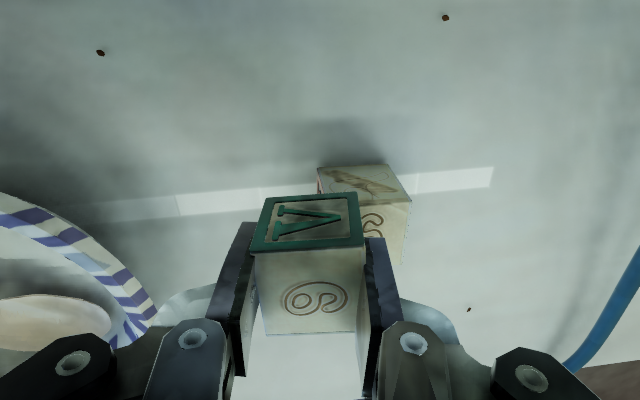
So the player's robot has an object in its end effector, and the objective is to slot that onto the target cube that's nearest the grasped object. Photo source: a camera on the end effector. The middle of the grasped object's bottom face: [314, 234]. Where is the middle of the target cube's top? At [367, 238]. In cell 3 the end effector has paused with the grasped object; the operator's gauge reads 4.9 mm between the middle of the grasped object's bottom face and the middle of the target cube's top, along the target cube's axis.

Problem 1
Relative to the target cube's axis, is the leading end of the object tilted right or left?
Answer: Right
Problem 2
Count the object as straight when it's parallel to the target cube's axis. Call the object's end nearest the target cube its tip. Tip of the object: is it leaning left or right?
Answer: Right.
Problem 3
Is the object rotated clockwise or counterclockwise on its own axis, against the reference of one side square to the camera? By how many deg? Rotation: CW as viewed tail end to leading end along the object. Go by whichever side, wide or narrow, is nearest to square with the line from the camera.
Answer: 9° counterclockwise
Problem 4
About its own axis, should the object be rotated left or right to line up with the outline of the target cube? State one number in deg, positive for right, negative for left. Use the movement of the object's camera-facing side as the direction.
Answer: +4
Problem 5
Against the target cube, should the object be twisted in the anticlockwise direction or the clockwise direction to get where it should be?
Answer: clockwise
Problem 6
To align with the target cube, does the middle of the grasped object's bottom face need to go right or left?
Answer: Right
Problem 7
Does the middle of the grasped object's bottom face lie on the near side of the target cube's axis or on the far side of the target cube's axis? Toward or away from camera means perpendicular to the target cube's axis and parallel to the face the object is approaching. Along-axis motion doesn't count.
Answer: Near side
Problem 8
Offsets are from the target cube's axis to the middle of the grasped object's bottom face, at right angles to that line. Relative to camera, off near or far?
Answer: Near
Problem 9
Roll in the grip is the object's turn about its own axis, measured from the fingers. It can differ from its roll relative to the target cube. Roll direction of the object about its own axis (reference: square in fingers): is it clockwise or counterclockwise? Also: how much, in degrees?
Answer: 6° counterclockwise
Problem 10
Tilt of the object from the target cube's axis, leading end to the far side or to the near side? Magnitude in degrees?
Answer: 8° to the far side
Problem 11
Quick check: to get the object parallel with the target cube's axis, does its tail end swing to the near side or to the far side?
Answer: Far side
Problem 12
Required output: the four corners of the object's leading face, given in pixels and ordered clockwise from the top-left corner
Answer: [265, 195], [357, 190], [359, 268], [277, 272]
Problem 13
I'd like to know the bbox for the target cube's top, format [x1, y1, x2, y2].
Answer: [325, 200, 413, 272]
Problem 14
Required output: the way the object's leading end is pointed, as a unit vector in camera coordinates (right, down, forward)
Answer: [0.03, -0.46, 0.89]
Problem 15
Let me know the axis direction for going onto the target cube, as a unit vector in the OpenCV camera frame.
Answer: [-0.12, -0.54, 0.83]
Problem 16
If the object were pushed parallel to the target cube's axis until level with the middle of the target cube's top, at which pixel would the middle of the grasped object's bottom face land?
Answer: [313, 225]
